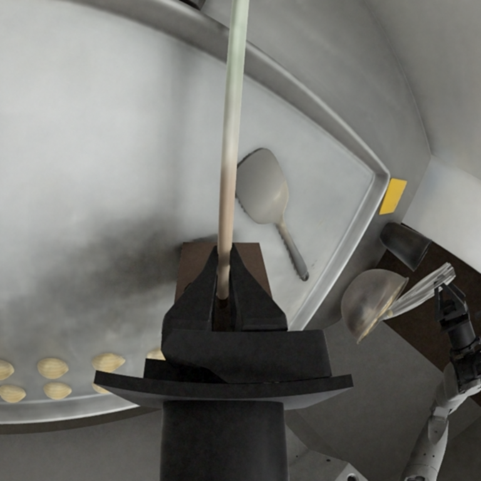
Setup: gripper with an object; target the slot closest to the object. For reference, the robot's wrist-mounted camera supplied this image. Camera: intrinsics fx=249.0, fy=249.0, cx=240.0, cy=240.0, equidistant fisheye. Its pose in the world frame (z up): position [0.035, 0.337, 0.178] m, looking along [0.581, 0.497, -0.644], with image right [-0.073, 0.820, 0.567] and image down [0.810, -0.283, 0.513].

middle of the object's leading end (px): (222, 293)
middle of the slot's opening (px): (223, 295)
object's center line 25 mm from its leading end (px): (223, 265)
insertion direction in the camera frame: [-0.07, 0.81, 0.58]
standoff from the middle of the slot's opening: 1 mm
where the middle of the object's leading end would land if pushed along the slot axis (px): (222, 294)
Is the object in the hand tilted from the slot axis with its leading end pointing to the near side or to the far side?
near side
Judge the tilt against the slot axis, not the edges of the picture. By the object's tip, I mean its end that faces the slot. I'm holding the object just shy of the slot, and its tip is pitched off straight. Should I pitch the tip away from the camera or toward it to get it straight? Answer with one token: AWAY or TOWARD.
AWAY
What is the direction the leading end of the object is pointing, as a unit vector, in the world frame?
[0.99, -0.07, 0.11]
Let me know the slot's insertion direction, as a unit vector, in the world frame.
[1.00, 0.00, 0.00]
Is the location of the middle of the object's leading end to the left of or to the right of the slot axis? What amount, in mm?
0 mm
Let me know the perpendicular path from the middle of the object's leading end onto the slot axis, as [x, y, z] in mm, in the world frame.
[0.0, 0.0, 0.3]
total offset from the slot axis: 0 mm
